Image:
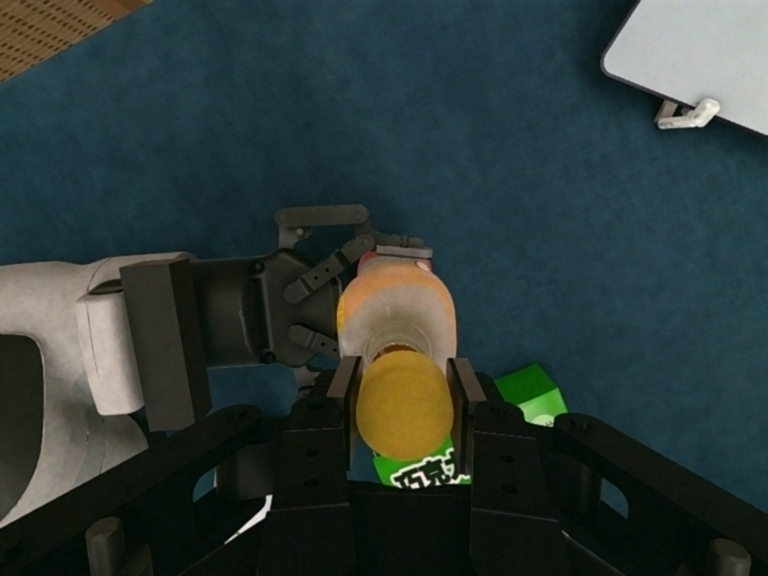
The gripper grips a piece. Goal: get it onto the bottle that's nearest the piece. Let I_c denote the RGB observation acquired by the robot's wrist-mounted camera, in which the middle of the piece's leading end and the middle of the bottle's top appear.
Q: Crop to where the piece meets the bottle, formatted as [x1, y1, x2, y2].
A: [310, 310, 480, 480]
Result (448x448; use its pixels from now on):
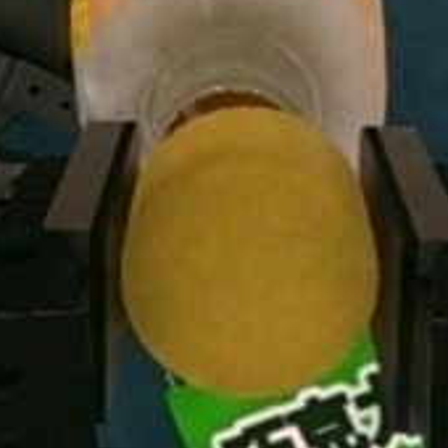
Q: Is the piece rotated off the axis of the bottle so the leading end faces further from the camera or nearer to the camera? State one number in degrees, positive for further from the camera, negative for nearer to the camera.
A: +2
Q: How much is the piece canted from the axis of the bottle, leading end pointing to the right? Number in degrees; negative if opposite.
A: +1
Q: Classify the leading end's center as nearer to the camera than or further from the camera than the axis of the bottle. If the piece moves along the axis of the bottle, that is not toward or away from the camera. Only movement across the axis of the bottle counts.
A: nearer
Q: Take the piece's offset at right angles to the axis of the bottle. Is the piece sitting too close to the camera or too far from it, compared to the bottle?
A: Too close
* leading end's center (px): [248, 217]
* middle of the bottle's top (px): [232, 161]
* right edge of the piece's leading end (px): [365, 212]
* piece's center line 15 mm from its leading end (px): [248, 269]
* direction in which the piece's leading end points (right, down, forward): [0.04, -0.18, 0.98]
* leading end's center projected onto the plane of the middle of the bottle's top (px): [243, 145]
